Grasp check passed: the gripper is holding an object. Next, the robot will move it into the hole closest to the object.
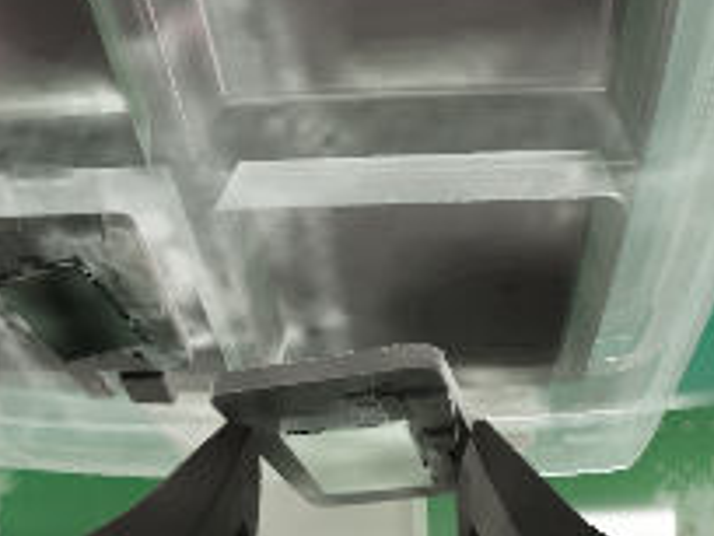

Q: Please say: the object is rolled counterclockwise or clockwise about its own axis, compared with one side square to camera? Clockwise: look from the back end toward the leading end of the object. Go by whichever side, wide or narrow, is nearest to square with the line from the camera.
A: counterclockwise
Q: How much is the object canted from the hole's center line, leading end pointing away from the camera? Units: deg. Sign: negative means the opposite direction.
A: 1
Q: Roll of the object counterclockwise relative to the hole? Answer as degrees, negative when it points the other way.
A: 14
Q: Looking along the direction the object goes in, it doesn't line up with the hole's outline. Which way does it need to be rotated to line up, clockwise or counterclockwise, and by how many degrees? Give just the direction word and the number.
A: clockwise 14
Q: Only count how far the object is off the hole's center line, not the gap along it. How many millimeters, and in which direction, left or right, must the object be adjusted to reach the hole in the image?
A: 8.4 mm, right
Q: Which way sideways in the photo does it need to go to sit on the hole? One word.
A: right
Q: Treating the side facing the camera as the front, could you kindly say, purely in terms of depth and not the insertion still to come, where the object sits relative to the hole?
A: Behind it
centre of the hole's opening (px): [426, 357]
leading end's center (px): [365, 427]
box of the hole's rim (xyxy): [217, 198, 630, 453]
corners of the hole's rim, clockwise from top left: [217, 212], [630, 198], [559, 446], [294, 453]
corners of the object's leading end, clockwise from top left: [204, 372], [436, 338], [496, 469], [314, 490]
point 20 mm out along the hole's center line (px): [430, 493]
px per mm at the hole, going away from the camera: 3.7
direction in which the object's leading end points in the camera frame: [0.03, -0.74, 0.67]
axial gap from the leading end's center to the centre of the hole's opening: 9.5 mm
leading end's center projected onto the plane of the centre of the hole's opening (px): [366, 367]
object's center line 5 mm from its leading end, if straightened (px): [364, 461]
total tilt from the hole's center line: 1°
